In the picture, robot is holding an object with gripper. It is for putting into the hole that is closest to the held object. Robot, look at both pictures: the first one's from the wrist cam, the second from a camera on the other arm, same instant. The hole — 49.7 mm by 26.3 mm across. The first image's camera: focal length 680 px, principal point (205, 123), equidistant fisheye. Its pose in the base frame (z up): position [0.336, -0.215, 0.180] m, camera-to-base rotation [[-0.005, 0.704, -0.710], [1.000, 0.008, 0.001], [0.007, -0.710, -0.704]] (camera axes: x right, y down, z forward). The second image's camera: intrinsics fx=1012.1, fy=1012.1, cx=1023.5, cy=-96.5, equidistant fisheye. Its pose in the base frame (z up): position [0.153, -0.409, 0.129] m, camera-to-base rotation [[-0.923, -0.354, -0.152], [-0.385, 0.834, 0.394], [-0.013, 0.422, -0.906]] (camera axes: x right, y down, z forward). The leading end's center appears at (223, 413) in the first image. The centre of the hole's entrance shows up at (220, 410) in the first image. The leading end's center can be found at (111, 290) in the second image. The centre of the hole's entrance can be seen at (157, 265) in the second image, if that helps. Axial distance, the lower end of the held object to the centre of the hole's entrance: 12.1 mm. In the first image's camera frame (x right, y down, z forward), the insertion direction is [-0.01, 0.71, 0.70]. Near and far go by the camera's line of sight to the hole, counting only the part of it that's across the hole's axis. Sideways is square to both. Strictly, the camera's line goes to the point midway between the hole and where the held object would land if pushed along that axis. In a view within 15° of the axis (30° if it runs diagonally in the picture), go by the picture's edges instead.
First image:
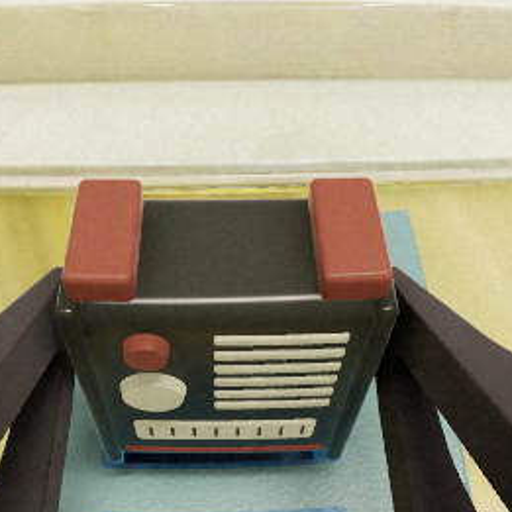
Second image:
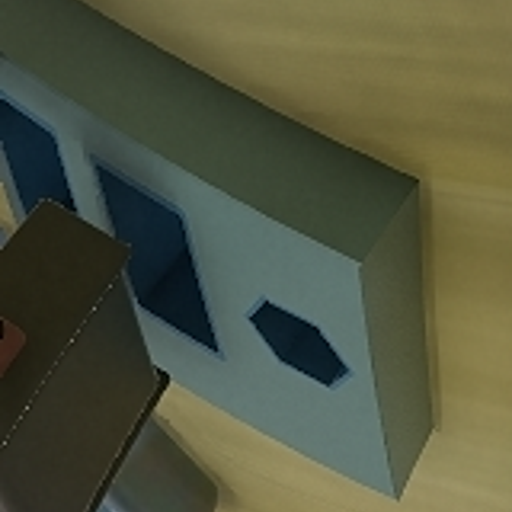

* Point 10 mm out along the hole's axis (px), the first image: (221, 395)
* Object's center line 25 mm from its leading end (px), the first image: (224, 358)
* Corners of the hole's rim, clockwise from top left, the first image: (118, 362), (318, 358), (330, 457), (113, 462)
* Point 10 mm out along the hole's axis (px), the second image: (134, 294)
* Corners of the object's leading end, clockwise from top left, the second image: (48, 191), (134, 241), (174, 375), (94, 330)
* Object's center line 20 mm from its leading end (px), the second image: (67, 354)
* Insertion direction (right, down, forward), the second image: [0.01, -0.42, 0.91]
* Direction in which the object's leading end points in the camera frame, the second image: [-0.06, -0.43, 0.90]
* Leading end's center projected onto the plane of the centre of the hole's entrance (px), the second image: (140, 254)
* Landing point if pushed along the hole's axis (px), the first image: (222, 431)

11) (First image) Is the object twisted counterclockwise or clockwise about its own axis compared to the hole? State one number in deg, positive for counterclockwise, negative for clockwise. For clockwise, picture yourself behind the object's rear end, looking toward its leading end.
-1

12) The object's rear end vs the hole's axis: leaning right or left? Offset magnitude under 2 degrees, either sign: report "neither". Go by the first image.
neither

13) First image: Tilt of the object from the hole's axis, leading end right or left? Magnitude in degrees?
1 degree right

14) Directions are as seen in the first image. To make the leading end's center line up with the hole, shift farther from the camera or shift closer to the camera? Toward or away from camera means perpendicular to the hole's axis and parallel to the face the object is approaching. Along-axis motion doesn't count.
Farther

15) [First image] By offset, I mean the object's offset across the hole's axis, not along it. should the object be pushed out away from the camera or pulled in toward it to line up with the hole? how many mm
pushed out away from the camera, 5.3 mm

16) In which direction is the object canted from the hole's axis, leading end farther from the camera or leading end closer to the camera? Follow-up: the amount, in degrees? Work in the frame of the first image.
4 degrees closer

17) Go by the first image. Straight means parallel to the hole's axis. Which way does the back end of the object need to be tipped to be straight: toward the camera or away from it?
The back end needs to be tipped toward the camera.

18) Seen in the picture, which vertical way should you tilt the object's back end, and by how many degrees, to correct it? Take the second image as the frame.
Up, 3°
